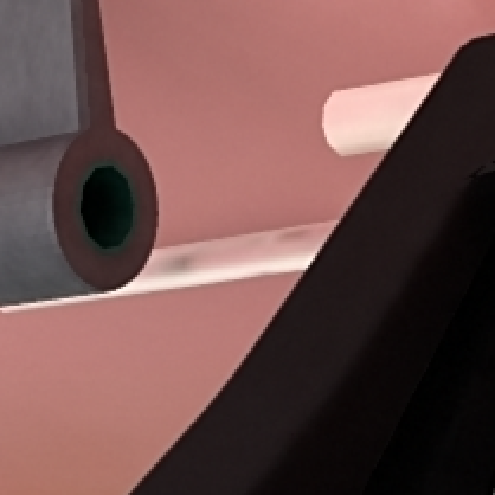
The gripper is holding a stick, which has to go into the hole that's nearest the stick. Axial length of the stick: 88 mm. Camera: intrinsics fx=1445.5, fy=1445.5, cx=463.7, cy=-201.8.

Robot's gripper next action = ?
Move the stick 3.7 mm toward the bottom of the picture and 2.2 mm nearer to the camera. Then slide it straight in.
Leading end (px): [338, 124]
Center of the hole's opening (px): [107, 206]
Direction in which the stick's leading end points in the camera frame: [-0.87, 0.23, 0.43]
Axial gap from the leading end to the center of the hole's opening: 24.3 mm
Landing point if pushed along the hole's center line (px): [118, 164]
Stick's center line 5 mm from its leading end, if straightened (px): [387, 115]
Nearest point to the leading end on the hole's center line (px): [331, 169]
